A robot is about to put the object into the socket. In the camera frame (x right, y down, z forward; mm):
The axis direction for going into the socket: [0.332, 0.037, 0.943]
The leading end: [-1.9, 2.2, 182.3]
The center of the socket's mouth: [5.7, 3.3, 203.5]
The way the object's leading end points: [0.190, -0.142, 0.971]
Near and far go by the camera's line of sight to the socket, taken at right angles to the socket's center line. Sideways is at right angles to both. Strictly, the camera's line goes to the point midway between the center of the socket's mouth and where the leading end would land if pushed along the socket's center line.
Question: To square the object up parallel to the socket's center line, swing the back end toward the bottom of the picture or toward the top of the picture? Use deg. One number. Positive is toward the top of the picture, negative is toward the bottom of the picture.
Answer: 10
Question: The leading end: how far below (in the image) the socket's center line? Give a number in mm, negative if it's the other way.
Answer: -0.3
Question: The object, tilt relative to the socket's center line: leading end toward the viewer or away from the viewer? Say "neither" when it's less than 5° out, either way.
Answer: Away
